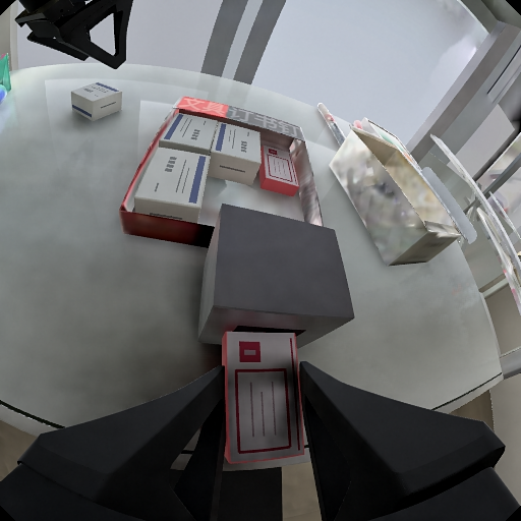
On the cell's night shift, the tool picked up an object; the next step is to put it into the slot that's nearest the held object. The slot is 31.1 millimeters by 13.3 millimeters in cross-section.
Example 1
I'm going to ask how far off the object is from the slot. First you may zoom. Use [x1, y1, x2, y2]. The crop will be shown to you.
[150, 290, 350, 490]
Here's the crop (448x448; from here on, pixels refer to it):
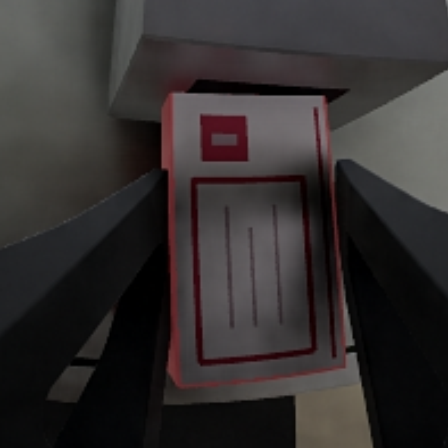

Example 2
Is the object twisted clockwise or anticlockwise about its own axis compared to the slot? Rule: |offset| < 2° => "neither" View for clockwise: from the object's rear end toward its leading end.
anticlockwise

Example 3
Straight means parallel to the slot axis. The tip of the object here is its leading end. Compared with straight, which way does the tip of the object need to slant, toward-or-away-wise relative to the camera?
Away from the camera

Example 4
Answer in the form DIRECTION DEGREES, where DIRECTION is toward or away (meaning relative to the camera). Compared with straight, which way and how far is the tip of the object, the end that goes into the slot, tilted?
toward 2

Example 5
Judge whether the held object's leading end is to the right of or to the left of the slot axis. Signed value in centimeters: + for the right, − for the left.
-0.5

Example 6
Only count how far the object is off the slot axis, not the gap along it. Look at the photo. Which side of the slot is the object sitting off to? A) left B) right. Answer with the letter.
A

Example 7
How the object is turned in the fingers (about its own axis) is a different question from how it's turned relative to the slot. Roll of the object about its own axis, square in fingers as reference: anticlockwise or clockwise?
clockwise

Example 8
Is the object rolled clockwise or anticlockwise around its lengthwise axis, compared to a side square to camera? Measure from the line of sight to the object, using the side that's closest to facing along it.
clockwise

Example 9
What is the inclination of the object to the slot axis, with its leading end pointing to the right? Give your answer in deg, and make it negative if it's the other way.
-1
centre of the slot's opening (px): [266, 95]
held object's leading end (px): [242, 102]
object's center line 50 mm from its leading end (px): [255, 358]
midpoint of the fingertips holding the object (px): [254, 194]
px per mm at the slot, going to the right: 5.1
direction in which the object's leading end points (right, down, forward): [-0.05, -0.86, 0.51]
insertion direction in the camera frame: [-0.03, -0.84, 0.55]
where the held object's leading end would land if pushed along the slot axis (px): [242, 94]
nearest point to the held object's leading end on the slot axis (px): [266, 102]
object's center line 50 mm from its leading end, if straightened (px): [249, 361]
